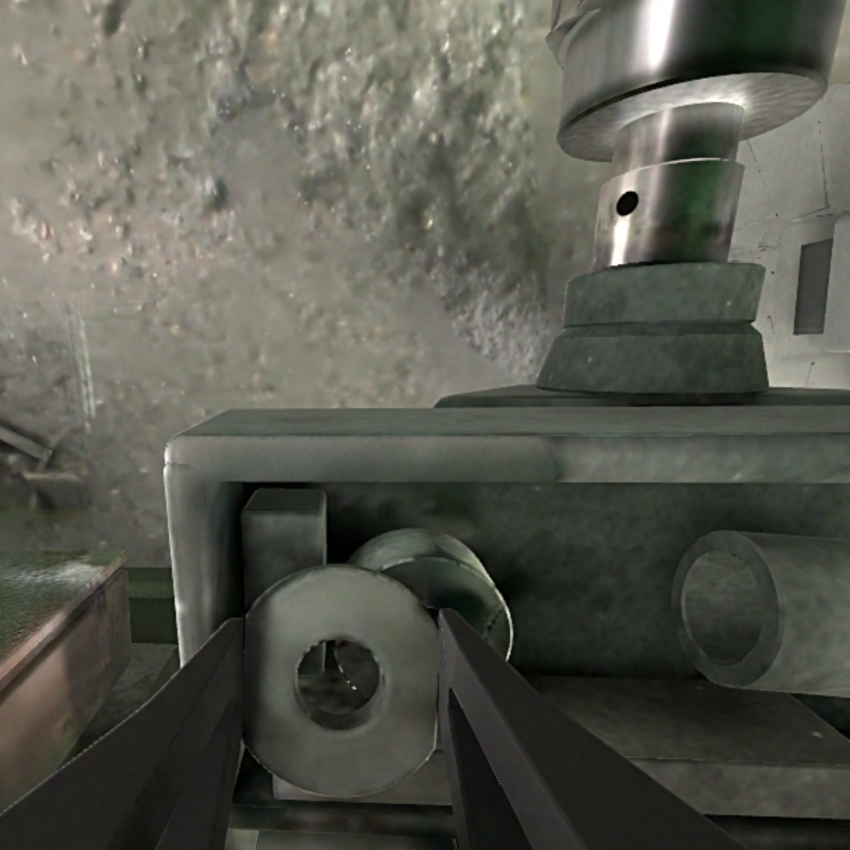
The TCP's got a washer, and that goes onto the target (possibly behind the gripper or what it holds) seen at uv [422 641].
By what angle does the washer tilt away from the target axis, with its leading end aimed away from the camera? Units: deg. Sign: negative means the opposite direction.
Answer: 15.4
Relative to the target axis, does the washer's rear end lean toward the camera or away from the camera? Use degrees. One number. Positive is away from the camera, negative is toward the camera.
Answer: -15.4
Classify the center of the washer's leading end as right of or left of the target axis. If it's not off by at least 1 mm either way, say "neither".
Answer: Left
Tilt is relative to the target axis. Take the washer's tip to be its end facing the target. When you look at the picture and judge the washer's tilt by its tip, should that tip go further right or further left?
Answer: The tip should go further right.
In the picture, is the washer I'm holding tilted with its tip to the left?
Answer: Yes
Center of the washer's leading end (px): [338, 672]
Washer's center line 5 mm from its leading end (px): [338, 680]
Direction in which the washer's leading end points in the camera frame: [0.06, -0.01, 1.00]
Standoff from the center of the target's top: 9 mm
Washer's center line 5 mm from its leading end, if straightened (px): [338, 686]
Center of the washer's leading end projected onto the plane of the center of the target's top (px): [339, 649]
